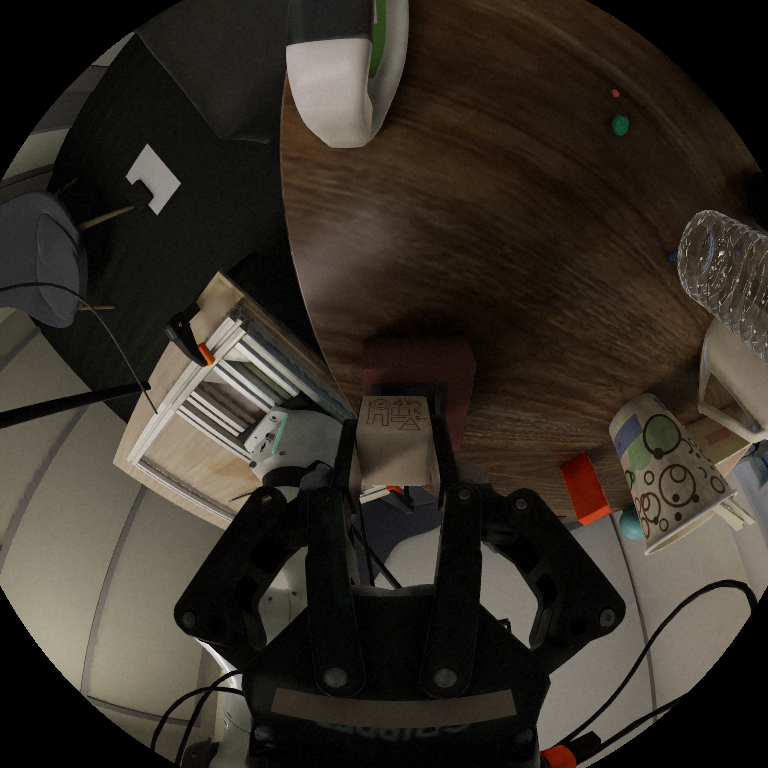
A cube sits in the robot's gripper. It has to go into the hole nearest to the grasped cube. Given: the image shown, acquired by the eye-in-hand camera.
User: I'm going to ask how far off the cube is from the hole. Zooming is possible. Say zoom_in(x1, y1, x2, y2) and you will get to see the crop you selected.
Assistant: zoom_in(320, 330, 500, 510)
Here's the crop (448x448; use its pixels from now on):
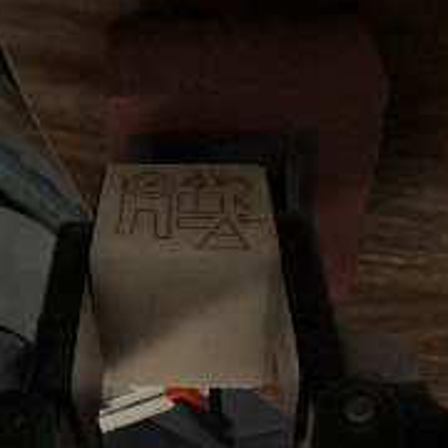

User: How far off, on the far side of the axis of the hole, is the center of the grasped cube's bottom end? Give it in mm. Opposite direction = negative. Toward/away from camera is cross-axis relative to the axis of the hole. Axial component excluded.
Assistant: -2.4

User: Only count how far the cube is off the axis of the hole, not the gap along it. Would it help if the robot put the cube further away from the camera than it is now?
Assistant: Yes

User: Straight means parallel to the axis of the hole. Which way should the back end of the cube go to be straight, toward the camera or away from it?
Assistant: Away from the camera, by 15°.

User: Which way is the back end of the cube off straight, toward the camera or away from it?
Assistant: Toward the camera, by 15°.

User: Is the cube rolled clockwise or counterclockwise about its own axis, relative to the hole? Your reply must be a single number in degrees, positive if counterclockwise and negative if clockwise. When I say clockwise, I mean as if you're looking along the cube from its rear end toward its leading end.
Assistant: -1
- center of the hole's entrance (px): [224, 198]
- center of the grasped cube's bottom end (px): [185, 227]
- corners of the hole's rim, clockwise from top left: [143, 145], [303, 139], [293, 244], [154, 249]
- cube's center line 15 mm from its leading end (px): [185, 272]
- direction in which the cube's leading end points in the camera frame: [0.03, -0.44, 0.90]
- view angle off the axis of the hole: 46 degrees
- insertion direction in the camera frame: [0.01, -0.65, 0.76]
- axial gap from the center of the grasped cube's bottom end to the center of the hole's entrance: 10.0 mm
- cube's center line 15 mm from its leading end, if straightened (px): [186, 286]
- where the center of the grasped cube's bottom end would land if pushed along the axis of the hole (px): [184, 192]
